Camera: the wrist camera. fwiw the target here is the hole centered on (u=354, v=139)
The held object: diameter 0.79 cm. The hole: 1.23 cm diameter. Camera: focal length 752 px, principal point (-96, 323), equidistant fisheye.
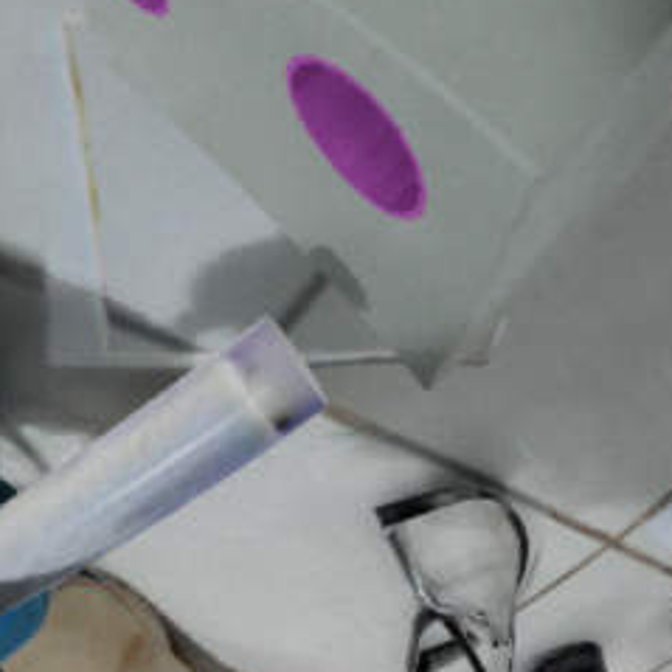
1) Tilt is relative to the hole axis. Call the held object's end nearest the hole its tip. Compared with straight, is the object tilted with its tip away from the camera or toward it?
It's tilted with its tip toward the camera.
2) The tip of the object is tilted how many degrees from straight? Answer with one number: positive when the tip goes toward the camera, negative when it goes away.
+15°
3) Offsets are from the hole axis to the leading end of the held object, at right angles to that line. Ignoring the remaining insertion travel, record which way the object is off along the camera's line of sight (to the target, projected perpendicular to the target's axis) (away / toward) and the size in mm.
Away, 4.8 mm
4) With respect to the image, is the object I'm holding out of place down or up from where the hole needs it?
down
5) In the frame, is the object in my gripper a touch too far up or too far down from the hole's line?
down
